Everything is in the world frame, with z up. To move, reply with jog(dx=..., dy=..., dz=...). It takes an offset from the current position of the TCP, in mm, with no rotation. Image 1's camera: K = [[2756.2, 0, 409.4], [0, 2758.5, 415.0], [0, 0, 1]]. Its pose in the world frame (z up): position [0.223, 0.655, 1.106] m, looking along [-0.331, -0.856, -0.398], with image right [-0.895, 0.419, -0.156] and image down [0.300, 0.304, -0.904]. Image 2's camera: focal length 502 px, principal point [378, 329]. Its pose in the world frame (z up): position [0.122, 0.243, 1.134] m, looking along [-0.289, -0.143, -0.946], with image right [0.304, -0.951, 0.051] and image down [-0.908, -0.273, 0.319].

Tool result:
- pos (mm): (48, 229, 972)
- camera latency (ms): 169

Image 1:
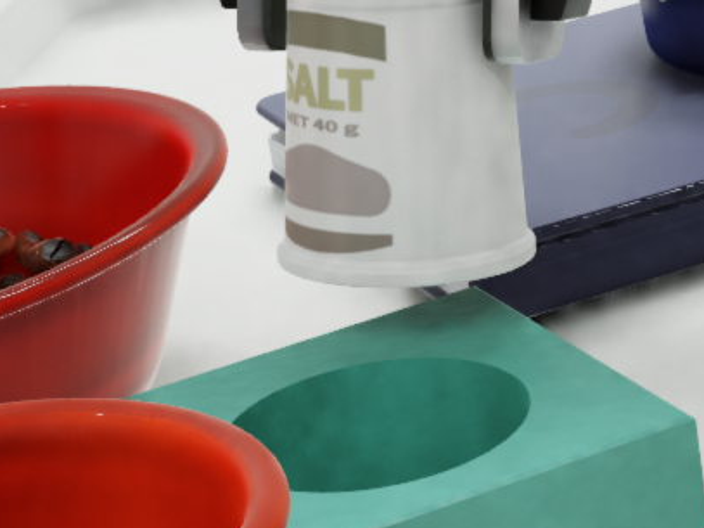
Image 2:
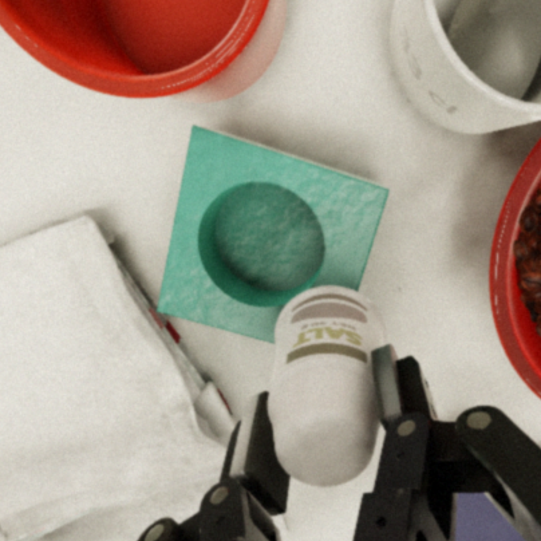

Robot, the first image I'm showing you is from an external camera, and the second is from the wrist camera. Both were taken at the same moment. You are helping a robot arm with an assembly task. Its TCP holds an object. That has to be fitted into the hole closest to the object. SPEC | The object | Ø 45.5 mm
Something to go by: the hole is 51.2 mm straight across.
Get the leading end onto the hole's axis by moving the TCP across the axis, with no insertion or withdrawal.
jog(dx=25, dy=37, dz=0)
